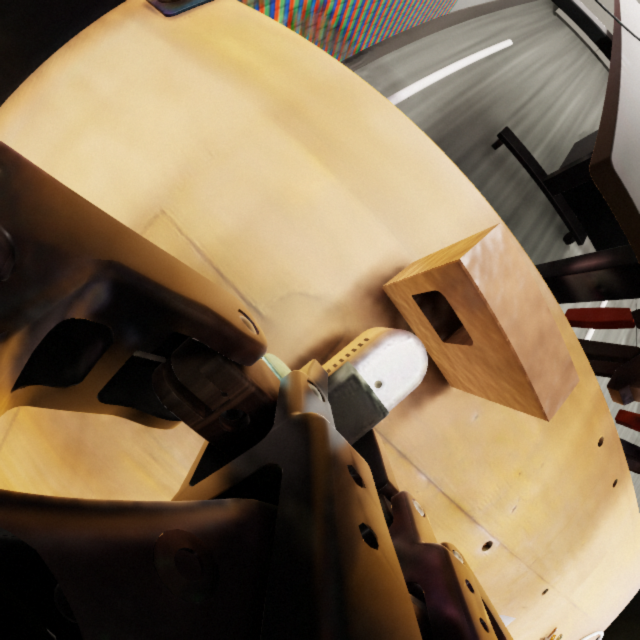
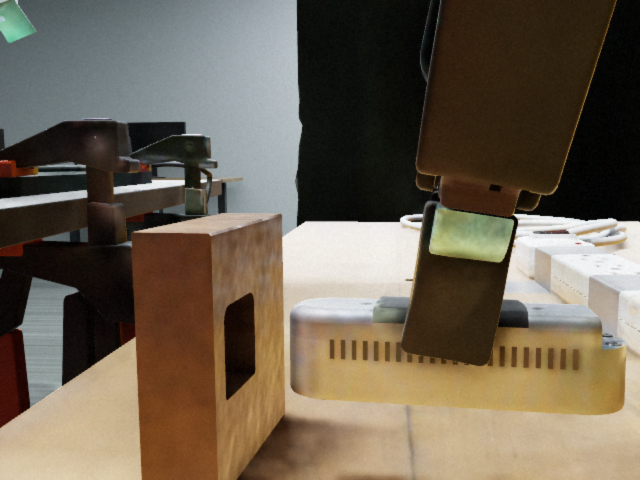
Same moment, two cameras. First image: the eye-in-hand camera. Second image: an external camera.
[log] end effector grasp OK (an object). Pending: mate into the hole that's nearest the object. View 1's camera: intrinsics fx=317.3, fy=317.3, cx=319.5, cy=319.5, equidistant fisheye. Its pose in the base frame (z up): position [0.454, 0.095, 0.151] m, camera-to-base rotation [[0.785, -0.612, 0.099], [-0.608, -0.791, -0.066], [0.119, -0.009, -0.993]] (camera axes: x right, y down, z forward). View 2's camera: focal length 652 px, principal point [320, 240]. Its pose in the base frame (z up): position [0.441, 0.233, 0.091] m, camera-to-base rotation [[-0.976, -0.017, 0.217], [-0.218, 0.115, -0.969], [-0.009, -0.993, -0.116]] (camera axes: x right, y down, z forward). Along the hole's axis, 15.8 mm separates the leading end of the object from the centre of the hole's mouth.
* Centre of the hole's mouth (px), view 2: [240, 342]
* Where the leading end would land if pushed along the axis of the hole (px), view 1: [439, 314]
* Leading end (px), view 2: [291, 344]
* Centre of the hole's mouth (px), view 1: [441, 319]

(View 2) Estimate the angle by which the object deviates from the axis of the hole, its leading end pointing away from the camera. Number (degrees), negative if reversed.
-1
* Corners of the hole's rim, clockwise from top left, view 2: [223, 308], [253, 289], [255, 372], [226, 402]
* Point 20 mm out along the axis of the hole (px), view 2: [307, 346]

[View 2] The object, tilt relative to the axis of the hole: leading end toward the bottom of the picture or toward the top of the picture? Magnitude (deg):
1° down

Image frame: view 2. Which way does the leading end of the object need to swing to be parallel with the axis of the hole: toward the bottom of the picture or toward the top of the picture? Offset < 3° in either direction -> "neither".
neither
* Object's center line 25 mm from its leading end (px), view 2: [380, 348]

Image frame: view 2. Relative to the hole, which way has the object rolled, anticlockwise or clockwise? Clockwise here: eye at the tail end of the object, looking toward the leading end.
Clockwise
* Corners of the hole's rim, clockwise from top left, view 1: [410, 295], [439, 289], [476, 346], [443, 342]
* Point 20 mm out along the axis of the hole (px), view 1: [405, 351]
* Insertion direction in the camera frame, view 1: [0.78, -0.61, 0.10]
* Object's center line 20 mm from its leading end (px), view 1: [370, 374]
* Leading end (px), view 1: [410, 339]
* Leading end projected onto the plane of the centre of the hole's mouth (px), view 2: [237, 342]

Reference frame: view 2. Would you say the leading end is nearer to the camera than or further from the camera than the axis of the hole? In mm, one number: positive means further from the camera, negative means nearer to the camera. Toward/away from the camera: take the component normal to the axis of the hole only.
-2.6

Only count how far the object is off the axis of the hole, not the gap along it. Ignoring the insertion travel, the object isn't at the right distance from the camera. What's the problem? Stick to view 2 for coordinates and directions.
It's too close to the camera.
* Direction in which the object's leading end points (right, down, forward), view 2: [-0.98, -0.01, 0.20]

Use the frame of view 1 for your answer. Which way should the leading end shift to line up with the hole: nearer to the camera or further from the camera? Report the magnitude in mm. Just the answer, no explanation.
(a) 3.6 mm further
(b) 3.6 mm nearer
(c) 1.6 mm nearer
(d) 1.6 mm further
d

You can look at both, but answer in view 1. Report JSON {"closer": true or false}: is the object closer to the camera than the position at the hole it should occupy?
{"closer": true}

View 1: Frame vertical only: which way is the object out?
Toward the top

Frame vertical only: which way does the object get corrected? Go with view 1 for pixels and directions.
Toward the bottom
